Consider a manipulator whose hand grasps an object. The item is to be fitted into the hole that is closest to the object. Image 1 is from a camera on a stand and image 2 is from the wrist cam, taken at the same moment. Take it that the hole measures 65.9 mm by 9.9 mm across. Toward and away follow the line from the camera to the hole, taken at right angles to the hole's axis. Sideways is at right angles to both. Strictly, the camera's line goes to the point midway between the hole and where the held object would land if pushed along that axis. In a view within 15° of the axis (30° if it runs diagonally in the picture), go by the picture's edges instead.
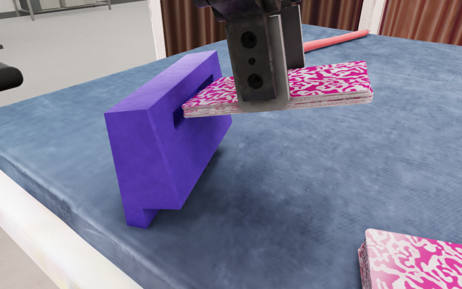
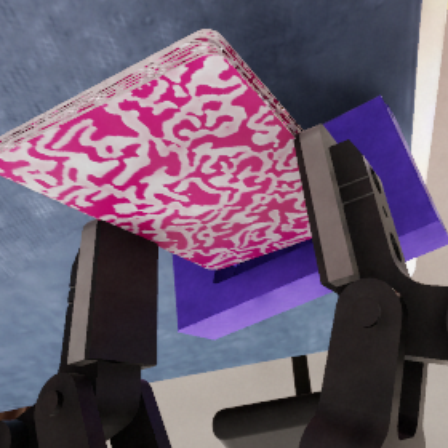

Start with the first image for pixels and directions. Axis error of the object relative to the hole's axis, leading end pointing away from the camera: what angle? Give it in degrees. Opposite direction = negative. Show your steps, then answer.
If it were straight, the object would be seen about 66° from end-on
It's seen about 66° from end-on
Its back end leans 66 - 66 = 0°
Final answer: 0
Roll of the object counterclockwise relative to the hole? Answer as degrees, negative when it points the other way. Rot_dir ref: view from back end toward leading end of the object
-4
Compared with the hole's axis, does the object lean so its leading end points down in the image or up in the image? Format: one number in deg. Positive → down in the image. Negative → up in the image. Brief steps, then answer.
Leading end at (200, 95)
50 mm back along its center line: (288, 86)
If it were straight, that would be at (288, 86)
The difference has a component of 0.3 px up in the image
At about 1.96 px/mm, that's 0.3 / 1.96 = 0.2 mm
Its back end leans asin(0.2 / 50) = 0° that way
Final answer: 0
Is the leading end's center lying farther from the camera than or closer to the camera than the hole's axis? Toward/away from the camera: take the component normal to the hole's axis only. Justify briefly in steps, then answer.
The first image: leading end at (200, 95), hole at (196, 98)
The second image: leading end at (289, 240), hole at (288, 239)
Let g be the gap along the axis, d the offset away from the first image's camera, and s the offset downward in the first image
s ≈ -1.6 mm
In the first image it looks 2.5 mm out along the axis: 0.91 g + 0.41 d = 2.5
In the second image it looks 0.1 mm across the axis (down is positive): 0.54 d - 0.84 s = 0.1
Solving: g = 3.8 mm, d = -2.3 mm
Final answer: closer
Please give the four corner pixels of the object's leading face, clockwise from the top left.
(178, 107), (215, 78), (217, 86), (181, 117)
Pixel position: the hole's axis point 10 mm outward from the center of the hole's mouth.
(212, 97)
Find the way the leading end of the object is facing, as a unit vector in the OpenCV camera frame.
[-0.94, 0.05, 0.34]
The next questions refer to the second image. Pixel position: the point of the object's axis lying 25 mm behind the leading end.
(252, 215)
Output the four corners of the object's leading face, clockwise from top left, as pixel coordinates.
(220, 257), (362, 206), (366, 220), (221, 271)
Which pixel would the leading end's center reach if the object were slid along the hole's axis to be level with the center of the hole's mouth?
(294, 243)
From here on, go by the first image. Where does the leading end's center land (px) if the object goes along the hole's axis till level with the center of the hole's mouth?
(194, 96)
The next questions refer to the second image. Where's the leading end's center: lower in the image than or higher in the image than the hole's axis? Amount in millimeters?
0.1 mm lower
